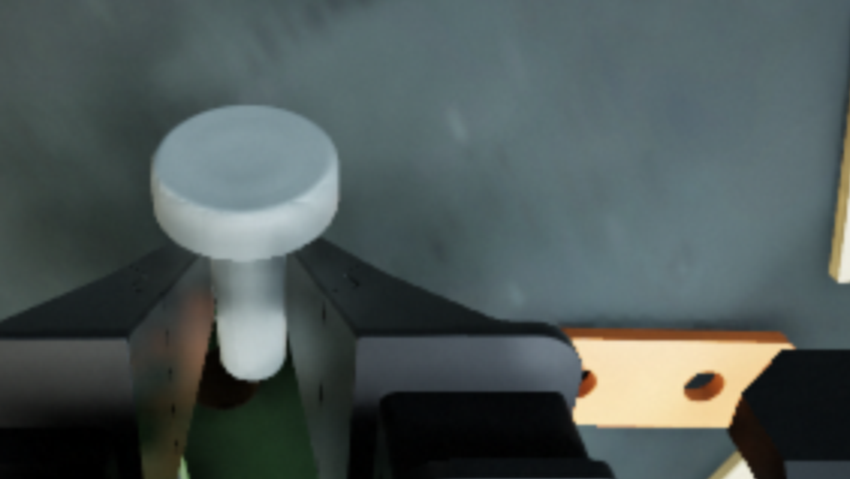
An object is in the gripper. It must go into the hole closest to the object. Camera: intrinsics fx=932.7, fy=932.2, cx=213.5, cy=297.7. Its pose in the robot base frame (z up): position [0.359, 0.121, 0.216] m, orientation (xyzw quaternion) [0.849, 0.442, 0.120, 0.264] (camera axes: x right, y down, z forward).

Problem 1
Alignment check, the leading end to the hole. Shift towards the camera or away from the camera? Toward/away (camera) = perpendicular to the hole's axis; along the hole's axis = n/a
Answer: Towards
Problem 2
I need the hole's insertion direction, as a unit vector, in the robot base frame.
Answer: [0.81, -0.52, -0.27]
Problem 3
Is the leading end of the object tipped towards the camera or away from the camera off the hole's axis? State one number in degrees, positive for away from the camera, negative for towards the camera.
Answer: -3
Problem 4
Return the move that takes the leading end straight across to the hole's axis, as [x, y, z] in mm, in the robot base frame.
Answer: [-3.2, -5.9, 1.8]
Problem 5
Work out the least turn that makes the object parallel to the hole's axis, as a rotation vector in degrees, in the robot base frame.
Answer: [2, 3, 0]
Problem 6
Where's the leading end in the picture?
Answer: (252, 356)
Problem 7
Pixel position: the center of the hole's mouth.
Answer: (223, 378)
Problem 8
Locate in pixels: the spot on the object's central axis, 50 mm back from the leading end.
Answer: (244, 174)
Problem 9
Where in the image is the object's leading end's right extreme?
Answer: (284, 354)
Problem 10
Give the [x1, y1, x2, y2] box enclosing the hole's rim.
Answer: [187, 349, 259, 408]
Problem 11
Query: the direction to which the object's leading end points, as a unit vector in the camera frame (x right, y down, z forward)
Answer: [0.06, 0.69, 0.72]
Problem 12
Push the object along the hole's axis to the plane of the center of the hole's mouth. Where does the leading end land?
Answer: (253, 370)
